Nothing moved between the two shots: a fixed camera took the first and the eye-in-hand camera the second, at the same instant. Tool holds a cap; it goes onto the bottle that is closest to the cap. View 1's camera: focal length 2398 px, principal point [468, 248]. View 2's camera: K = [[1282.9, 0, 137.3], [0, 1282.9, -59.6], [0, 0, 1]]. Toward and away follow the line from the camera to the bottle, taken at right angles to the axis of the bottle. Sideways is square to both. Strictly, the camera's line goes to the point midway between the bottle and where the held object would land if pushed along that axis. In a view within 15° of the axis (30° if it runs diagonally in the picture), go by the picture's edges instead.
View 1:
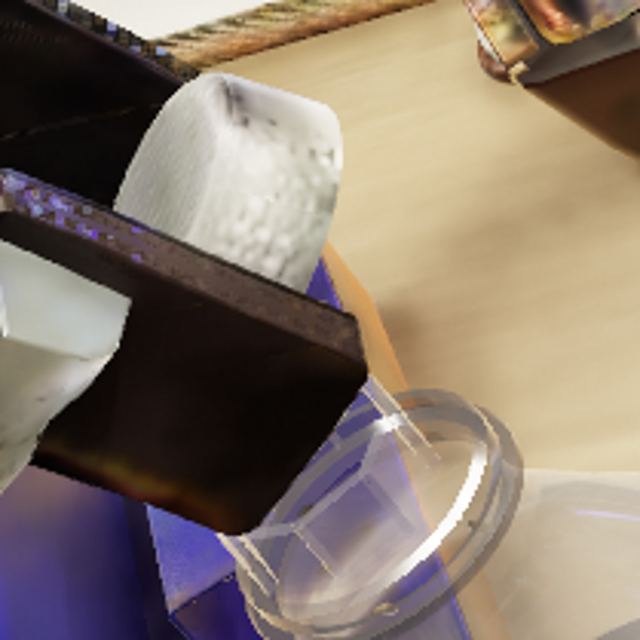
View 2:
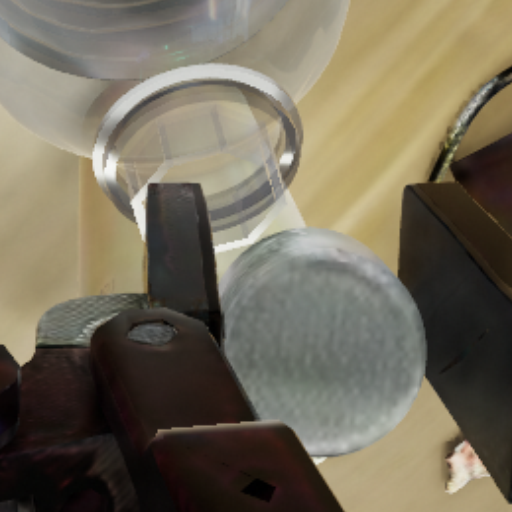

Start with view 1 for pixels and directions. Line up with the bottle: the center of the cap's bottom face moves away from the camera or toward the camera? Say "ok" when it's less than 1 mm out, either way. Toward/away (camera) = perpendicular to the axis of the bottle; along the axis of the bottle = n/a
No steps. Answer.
toward
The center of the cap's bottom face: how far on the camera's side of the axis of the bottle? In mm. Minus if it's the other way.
-8.0
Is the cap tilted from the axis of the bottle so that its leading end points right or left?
right
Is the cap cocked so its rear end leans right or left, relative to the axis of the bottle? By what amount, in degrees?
left, 29 degrees
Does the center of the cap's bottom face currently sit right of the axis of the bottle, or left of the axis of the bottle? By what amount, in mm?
right, 10.4 mm
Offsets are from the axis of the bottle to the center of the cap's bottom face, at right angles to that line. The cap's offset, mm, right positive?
10.4 mm
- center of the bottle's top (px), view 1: [296, 454]
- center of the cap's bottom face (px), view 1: [269, 239]
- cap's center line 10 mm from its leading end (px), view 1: [171, 202]
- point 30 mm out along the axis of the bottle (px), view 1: [104, 222]
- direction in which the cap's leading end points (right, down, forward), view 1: [0.84, 0.32, 0.43]
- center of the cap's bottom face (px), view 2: [307, 326]
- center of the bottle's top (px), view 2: [210, 203]
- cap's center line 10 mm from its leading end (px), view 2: [324, 360]
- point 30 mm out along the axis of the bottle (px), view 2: [259, 398]
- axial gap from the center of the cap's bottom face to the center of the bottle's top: 14.8 mm
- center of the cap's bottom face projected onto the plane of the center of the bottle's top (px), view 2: [280, 238]
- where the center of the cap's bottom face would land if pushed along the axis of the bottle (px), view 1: [355, 348]
